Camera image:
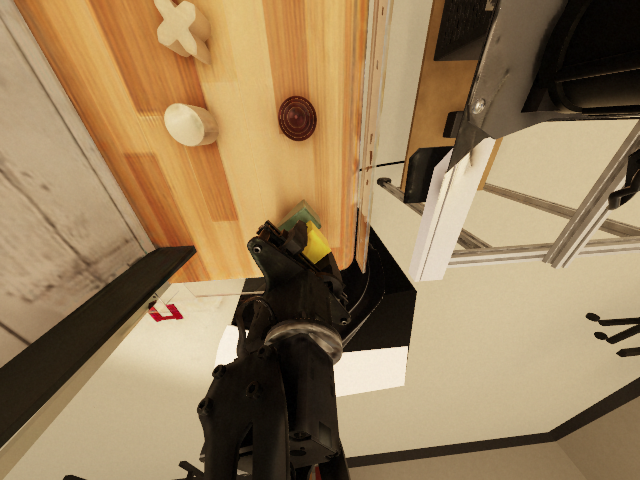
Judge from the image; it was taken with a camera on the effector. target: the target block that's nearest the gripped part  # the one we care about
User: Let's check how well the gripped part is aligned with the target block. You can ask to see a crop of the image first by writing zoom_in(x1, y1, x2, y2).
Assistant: zoom_in(240, 130, 390, 280)
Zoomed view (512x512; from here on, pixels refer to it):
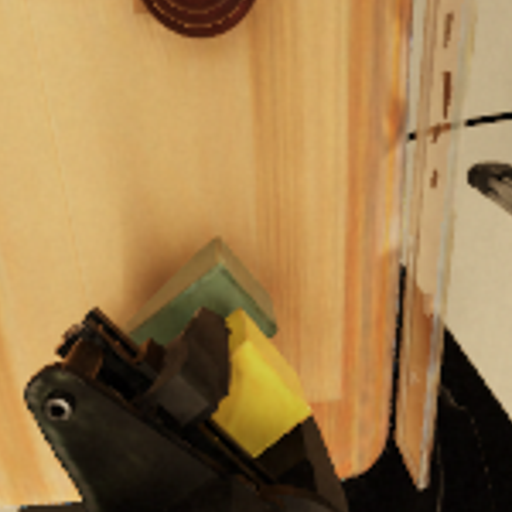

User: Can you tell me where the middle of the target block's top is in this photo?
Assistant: (174, 357)

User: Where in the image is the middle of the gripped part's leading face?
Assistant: (233, 368)

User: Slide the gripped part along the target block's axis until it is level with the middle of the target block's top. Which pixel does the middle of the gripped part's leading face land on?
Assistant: (232, 363)

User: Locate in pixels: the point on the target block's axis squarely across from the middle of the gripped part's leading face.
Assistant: (173, 362)

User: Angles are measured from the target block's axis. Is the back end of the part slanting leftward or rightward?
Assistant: It slants rightward.

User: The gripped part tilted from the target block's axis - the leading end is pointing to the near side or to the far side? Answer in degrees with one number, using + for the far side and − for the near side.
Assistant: 7.5

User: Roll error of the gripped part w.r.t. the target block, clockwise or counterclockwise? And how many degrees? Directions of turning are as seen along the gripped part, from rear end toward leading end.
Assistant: 1.1° clockwise
